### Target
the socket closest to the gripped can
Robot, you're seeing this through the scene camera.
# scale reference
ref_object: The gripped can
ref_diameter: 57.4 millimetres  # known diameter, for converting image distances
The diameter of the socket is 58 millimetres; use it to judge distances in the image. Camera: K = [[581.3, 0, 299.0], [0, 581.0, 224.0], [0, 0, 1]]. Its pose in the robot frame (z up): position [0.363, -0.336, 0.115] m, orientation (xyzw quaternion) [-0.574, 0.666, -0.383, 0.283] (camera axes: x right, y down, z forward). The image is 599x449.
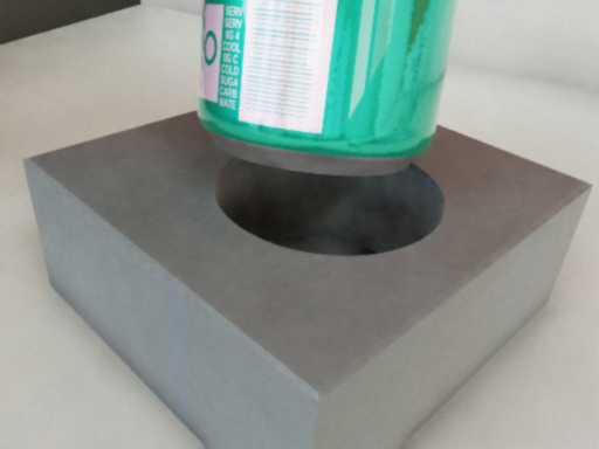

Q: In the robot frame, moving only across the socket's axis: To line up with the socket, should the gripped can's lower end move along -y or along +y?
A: -y
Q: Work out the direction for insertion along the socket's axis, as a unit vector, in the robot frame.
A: [0.00, 0.00, -1.00]
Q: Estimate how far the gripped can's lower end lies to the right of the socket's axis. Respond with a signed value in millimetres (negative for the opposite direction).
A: -5.2
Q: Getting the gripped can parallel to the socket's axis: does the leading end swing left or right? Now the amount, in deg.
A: right, 2°
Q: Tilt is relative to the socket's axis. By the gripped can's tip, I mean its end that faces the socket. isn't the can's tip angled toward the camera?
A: yes
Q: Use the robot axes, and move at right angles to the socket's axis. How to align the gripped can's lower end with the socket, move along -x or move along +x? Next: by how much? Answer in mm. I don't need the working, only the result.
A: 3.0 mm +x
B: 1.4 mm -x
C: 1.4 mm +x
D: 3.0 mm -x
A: D
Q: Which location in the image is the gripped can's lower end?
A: [311, 153]
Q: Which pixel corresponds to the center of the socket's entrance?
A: [329, 187]
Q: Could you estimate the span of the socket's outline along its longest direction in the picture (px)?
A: 232 px
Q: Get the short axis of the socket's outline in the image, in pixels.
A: 115 px
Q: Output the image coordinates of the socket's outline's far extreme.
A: [332, 139]
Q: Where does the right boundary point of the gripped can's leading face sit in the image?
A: [408, 165]
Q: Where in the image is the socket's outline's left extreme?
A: [216, 177]
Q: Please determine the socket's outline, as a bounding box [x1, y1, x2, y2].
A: [214, 139, 445, 255]
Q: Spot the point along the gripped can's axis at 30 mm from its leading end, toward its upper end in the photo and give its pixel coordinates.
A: [326, 27]
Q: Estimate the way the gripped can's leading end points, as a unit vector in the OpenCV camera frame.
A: [-0.11, 0.95, 0.30]
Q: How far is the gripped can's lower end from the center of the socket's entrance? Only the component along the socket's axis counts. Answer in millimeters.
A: 8.2 mm
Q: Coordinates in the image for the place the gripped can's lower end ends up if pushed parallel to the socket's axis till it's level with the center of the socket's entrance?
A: [309, 182]
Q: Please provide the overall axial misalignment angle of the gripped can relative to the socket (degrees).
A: 16°
